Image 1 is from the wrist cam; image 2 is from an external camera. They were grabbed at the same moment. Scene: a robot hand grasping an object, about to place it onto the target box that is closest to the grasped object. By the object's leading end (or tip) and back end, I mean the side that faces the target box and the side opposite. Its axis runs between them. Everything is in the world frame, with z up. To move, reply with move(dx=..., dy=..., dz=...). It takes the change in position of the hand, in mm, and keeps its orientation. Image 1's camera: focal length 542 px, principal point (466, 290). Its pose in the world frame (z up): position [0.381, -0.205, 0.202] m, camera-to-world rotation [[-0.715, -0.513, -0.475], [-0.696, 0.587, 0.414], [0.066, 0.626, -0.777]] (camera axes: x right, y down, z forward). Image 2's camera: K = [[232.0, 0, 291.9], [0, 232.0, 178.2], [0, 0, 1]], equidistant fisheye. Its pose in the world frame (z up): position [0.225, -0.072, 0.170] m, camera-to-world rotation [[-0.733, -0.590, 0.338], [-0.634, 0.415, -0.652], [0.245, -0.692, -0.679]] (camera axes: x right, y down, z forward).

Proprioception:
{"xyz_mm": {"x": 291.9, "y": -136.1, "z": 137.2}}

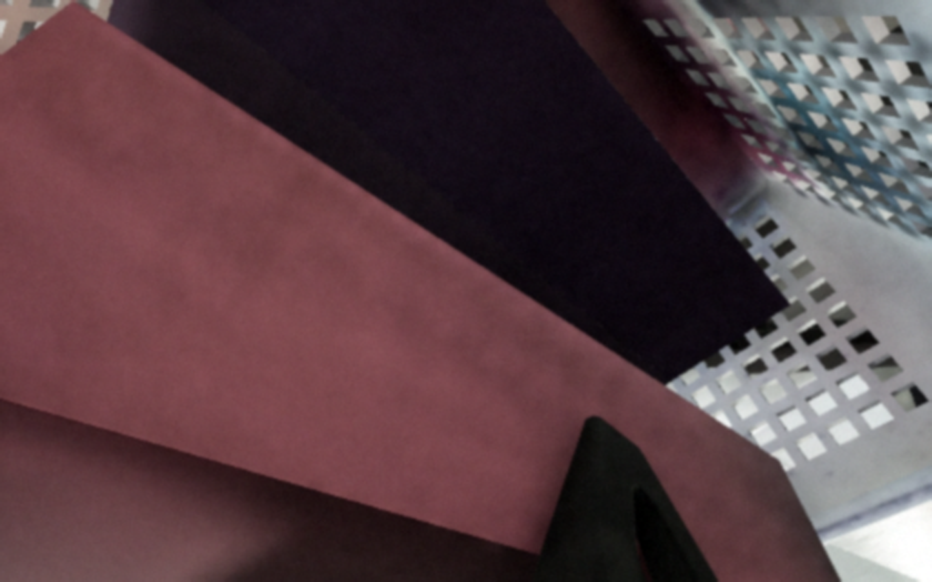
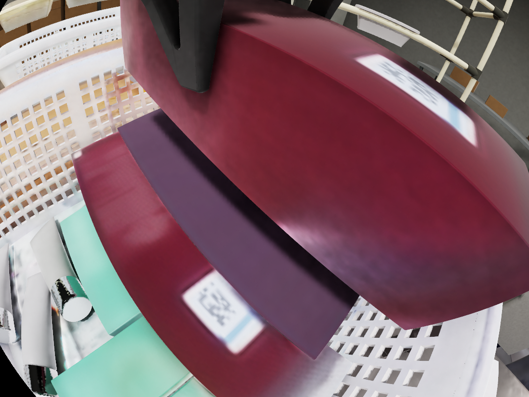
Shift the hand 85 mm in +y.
move(dx=0.0, dy=85.0, dz=0.0)

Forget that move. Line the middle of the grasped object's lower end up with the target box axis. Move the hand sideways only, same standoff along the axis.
move(dx=12.0, dy=15.3, dz=0.0)
